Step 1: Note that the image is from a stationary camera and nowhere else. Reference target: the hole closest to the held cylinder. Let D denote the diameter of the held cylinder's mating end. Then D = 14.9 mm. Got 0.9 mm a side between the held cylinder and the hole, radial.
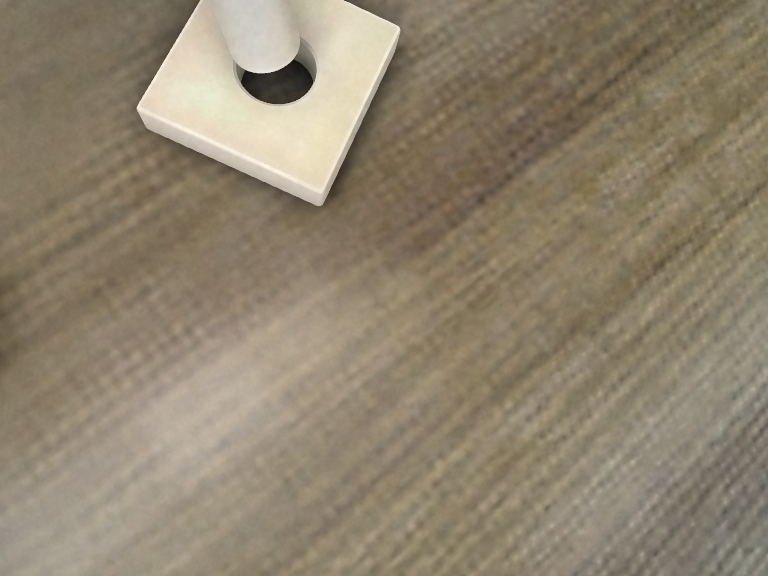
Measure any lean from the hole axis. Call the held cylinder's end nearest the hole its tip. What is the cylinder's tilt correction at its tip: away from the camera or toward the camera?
The tip needs 10° away from the camera.
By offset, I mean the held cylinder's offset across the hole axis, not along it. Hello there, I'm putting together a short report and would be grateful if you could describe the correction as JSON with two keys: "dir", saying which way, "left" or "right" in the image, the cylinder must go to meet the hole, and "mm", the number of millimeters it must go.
{"dir": "right", "mm": 2.0}
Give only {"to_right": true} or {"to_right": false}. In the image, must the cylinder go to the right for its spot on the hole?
{"to_right": true}
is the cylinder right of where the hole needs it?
no
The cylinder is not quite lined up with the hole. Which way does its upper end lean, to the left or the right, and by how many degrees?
To the left, 10°
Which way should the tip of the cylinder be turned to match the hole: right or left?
Left
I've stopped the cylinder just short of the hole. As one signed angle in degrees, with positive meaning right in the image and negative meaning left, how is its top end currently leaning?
-10°
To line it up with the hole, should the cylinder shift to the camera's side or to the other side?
the camera's side
